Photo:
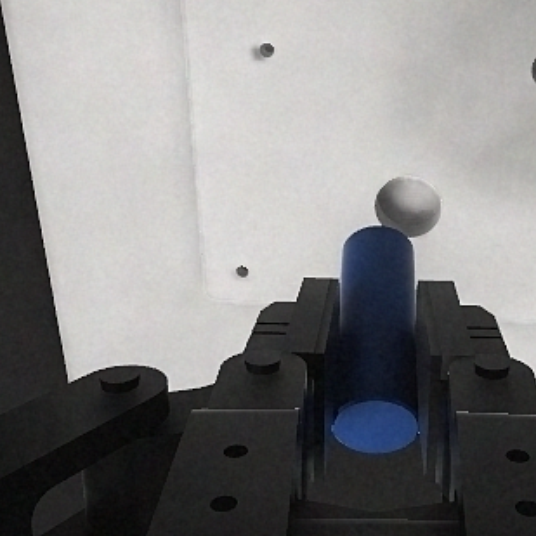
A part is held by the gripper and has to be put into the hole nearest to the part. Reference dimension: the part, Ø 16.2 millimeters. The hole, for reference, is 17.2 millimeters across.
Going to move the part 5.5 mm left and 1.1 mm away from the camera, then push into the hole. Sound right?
Not yet. That move goes the wrong way. Tilt the part's rear end 5.8° left and 12.4° toward the camera, pivoting on its leading end. Move the part 5.5 mm right and 1.1 mm away from the camera. Then push it straight in.
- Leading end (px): (378, 252)
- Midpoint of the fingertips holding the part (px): (377, 340)
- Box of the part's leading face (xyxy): [342, 224, 413, 278]
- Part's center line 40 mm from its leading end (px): (376, 389)
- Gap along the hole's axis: 29.5 mm
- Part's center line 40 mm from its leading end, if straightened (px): (359, 352)
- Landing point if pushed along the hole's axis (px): (387, 200)
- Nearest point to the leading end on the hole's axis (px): (401, 260)
